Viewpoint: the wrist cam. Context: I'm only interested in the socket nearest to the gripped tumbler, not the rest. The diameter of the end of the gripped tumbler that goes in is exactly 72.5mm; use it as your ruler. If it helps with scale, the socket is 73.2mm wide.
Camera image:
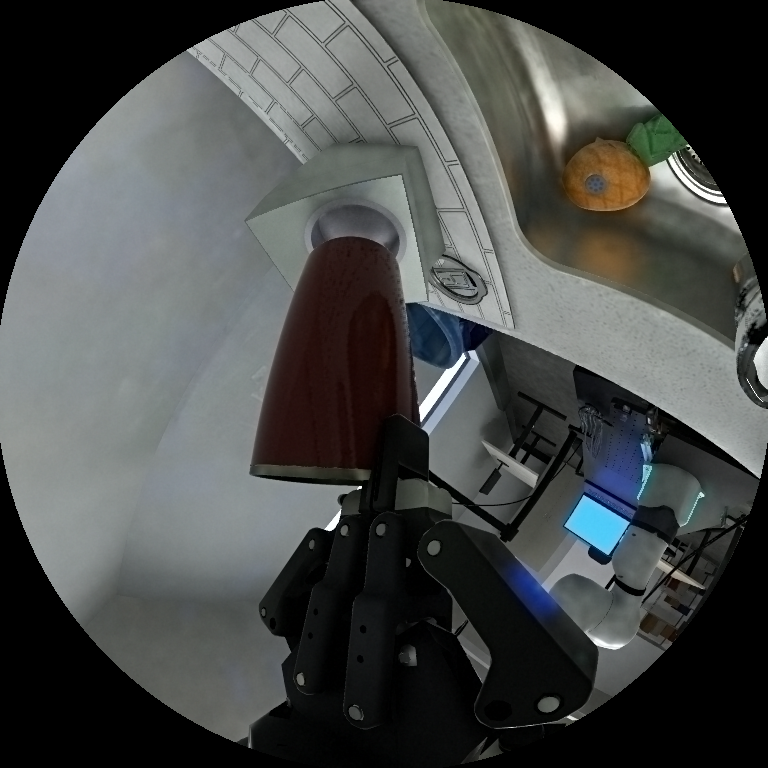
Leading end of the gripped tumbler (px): (351, 272)
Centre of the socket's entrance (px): (354, 243)
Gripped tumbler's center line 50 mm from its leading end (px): (346, 327)
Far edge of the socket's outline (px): (346, 273)
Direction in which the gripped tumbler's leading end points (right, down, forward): [0.00, -0.92, 0.40]
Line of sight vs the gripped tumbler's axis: 43°
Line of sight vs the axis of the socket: 36°
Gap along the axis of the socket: 36.7 mm
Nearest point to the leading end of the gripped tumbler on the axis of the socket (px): (346, 271)
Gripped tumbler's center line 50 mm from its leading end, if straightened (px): (339, 326)
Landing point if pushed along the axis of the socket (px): (359, 244)
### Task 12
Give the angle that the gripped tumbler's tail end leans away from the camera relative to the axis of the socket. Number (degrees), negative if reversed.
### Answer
0
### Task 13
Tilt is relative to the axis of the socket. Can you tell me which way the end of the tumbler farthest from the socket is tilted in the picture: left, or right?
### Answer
Right
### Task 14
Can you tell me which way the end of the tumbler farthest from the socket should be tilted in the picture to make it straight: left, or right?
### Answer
Left
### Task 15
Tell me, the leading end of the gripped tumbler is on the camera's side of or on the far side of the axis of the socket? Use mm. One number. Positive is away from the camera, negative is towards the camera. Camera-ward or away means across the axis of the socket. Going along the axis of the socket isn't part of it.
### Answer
+0.2
